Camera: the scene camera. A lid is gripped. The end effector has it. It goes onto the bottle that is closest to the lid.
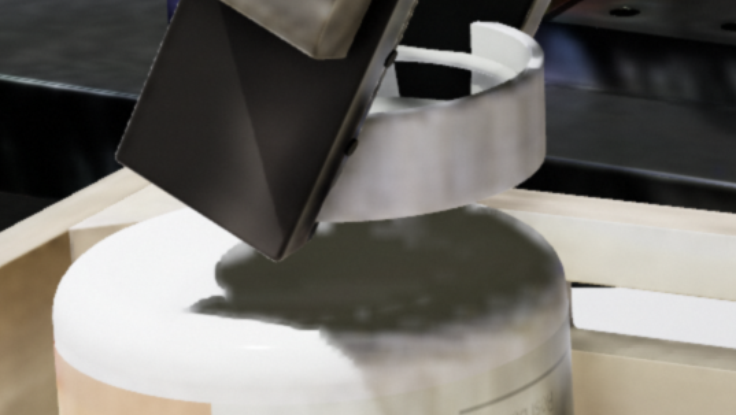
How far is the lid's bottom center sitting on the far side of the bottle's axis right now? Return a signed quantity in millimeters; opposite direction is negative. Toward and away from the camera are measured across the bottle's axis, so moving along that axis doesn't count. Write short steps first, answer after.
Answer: Bottom at (360, 166), bottle at (306, 256)
Gap along the axis ≈ 10.3 mm
Pushed straight on, it lands at (366, 258)
Its miss has a component of 6.1 px closer to the camera
Scale that way ≈ 2.91 px/mm
Offset = 6.1 / 2.91 = 2.1 mm
So: -2.1
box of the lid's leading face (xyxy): [175, 112, 546, 224]
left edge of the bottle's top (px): (64, 271)
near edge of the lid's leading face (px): (365, 222)
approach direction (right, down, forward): [0.06, 0.95, 0.29]
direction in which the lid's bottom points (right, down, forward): [0.07, 0.95, 0.29]
